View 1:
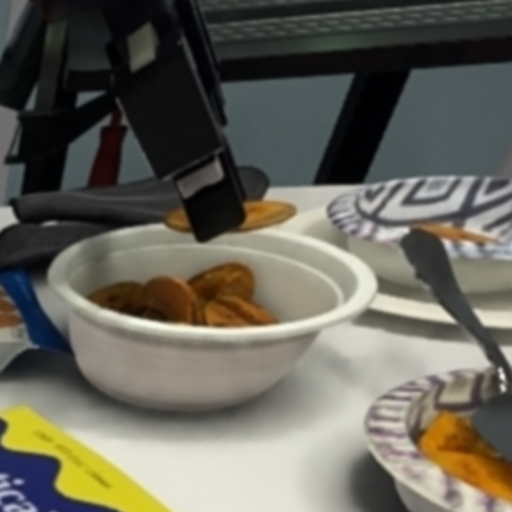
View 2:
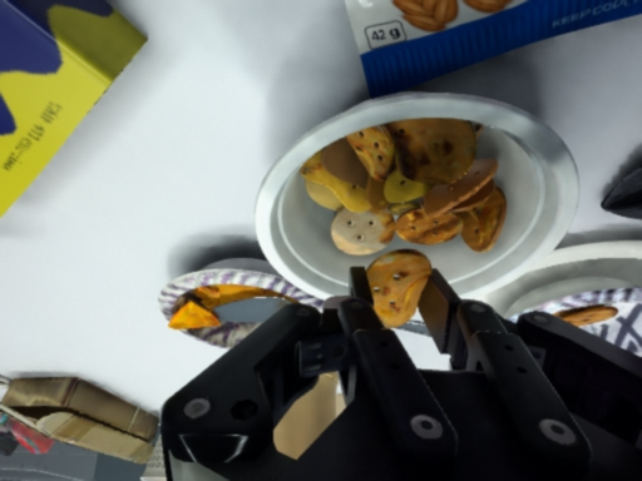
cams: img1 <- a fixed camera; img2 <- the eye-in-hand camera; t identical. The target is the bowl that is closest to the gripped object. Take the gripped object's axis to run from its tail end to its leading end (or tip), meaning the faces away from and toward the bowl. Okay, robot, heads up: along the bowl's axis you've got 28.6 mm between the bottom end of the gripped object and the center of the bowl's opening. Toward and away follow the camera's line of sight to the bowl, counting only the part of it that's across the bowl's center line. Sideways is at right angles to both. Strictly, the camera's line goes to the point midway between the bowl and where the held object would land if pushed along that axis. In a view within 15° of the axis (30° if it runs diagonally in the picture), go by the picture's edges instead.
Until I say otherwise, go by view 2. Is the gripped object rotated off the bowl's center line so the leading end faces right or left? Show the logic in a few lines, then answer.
Leading end at (389, 288)
10 mm back along its center line: (390, 305)
If it were straight, that would be at (391, 307)
The difference has a component of 1.2 px left
At about 2.24 px/mm, that's 1.2 / 2.24 = 0.5 mm
Its tail end leans asin(0.5 / 10) = 3° that way, so its leading end points right
Answer: Right
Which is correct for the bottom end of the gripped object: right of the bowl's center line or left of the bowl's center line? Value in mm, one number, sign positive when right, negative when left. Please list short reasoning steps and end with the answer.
Leading end at (389, 288), bowl at (405, 239)
Gap along the axis ≈ 28.6 mm
Pushed straight in, it lands at (385, 241)
Its miss has a component of 19.9 px left
Scale that way ≈ 1.96 px/mm
Offset = 19.9 / 1.96 = 10.2 mm
Answer: -10.2
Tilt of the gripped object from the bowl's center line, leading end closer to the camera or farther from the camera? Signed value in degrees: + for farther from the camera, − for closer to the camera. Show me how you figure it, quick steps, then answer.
Leading end at (389, 288)
10 mm back along its center line: (390, 305)
If it were straight, that would be at (391, 307)
The difference has a component of 1.5 px closer to the camera
At about 1.09 px/mm, that's 1.5 / 1.09 = 1.4 mm
Its tail end leans asin(1.4 / 10) = 8° that way, so its leading end points farther from the camera
Answer: +8
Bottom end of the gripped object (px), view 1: (226, 222)
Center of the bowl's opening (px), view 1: (202, 271)
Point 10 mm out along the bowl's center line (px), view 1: (209, 252)
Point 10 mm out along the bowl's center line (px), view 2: (407, 255)
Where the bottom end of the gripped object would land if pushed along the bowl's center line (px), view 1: (207, 278)
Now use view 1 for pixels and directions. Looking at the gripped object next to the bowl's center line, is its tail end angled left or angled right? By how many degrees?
6° left
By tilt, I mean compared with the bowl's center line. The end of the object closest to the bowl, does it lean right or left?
It leans right.
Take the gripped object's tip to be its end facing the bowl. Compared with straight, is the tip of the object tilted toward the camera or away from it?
The tip is tilted 6° away from the camera.
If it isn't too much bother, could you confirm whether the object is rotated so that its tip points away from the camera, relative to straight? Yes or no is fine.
Yes
